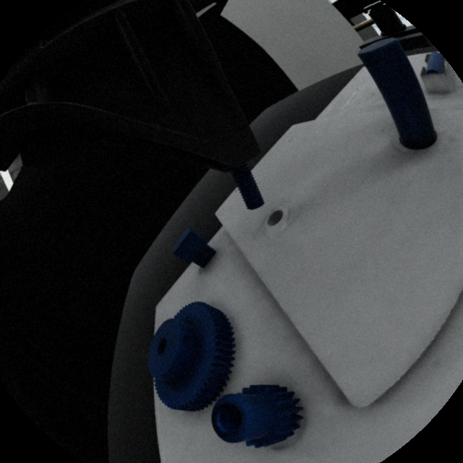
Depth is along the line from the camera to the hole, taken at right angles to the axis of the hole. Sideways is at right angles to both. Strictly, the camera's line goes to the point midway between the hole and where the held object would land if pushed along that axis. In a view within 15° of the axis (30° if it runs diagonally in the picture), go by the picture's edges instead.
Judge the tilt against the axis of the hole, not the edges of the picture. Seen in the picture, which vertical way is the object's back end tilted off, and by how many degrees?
Up, 22°

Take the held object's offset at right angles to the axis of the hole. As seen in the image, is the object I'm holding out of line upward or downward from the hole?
downward

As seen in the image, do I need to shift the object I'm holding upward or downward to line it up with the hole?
upward
